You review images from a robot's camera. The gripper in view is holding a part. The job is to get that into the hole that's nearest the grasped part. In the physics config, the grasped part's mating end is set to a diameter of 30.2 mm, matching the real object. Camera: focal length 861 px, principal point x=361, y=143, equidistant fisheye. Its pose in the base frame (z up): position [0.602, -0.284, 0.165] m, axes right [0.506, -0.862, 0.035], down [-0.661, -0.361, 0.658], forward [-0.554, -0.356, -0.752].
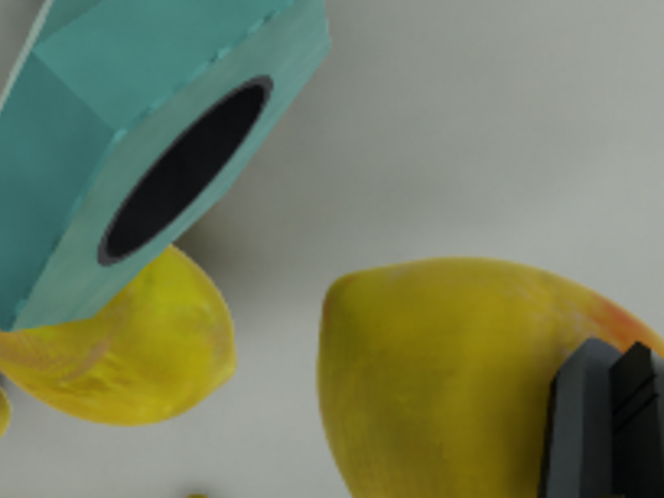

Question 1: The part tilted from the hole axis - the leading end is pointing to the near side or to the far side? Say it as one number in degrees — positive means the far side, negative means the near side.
+9
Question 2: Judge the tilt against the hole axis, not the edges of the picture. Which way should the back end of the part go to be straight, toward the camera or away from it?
Away from the camera, by 9°.
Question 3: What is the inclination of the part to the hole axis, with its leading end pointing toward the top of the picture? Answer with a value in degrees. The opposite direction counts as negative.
0
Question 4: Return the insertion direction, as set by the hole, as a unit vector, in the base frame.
[0.00, 0.85, -0.53]
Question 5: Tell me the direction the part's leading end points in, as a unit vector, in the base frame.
[-0.10, 0.78, -0.62]
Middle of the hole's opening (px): x=187, y=172
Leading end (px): x=331, y=284
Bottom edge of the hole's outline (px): x=111, y=257
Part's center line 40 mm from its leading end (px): x=533, y=455
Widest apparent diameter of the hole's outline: 228 px
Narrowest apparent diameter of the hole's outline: 51 px
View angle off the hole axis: 77 deg
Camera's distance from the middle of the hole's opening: 13.5 cm
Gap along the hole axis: 28.3 mm
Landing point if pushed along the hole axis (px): x=196, y=161
